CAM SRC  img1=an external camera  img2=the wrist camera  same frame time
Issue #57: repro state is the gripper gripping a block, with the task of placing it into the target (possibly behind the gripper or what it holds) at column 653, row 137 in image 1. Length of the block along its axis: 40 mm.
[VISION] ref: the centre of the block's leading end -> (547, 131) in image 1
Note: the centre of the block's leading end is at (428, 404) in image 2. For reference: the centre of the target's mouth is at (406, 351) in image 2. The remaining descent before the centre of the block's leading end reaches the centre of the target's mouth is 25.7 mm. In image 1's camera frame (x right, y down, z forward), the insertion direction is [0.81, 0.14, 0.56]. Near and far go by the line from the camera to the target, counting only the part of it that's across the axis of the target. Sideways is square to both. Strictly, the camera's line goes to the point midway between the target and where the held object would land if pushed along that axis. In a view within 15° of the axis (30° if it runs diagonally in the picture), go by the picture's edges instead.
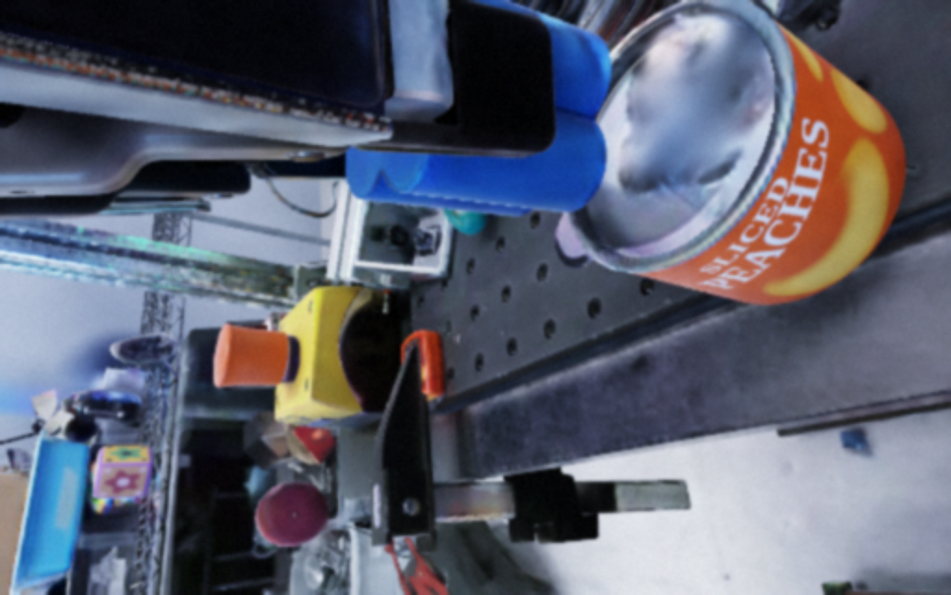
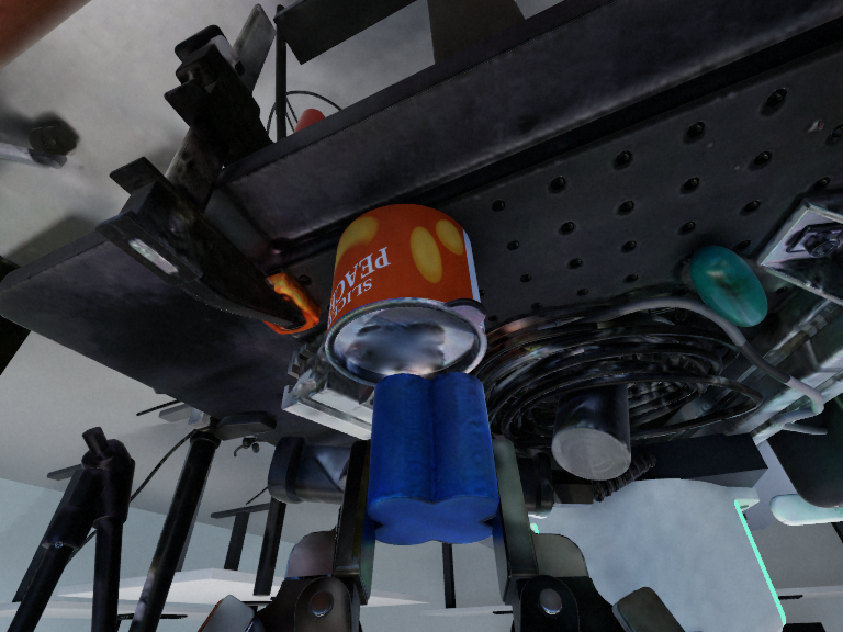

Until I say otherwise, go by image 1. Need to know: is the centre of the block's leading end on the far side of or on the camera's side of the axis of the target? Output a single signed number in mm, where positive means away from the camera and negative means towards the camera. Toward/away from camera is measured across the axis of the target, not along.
4.8
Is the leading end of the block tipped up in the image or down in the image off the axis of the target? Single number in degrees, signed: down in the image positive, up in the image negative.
-7
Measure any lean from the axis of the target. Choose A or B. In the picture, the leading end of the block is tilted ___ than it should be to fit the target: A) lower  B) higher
B
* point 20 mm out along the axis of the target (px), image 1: (594, 109)
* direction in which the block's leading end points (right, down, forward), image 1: [0.82, 0.00, 0.57]
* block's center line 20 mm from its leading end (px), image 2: (430, 457)
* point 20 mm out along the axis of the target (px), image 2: (407, 397)
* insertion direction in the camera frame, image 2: [-0.03, -0.79, 0.62]
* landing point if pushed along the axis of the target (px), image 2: (426, 344)
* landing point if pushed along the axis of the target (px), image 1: (625, 163)
